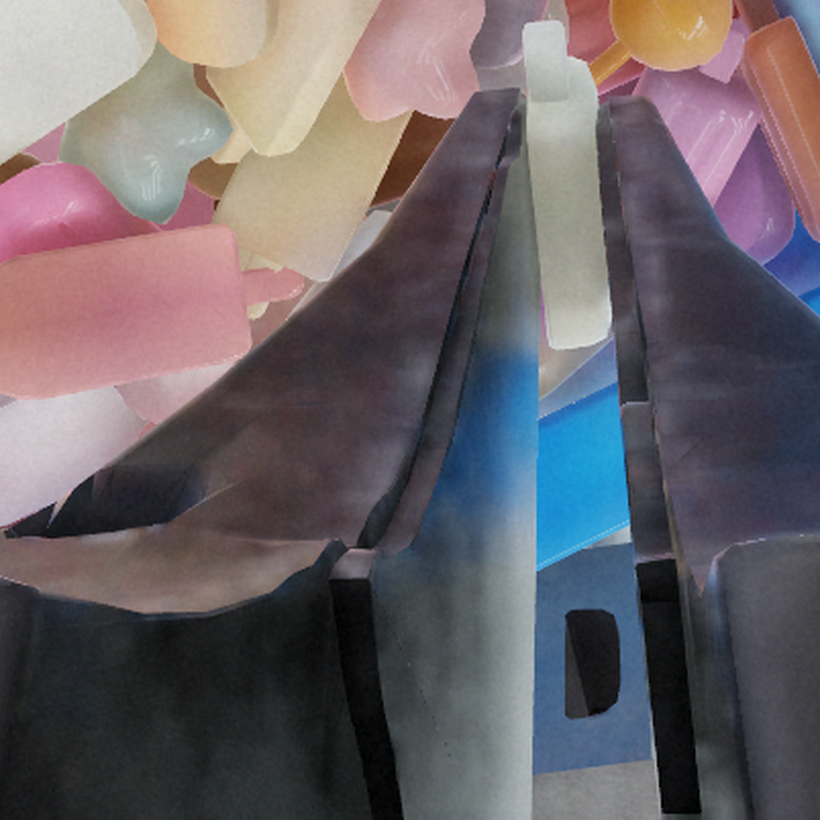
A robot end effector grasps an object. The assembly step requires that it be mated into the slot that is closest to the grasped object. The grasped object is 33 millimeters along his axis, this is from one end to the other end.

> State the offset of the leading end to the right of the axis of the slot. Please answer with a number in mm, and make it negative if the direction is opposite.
+6

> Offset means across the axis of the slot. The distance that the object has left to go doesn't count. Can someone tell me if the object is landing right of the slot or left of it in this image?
It's landing right of it.

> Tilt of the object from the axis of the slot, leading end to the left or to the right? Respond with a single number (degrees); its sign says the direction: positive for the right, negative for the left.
-4.8

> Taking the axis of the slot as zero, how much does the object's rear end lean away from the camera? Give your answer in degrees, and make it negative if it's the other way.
+0.6

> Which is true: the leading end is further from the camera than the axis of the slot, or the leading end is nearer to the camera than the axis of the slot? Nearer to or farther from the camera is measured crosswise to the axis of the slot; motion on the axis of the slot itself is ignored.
nearer

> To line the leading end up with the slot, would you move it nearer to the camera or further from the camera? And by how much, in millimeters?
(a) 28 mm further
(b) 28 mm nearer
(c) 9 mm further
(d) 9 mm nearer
c
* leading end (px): (580, 319)
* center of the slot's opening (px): (592, 660)
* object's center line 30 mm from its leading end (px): (556, 52)
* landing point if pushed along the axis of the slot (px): (658, 707)
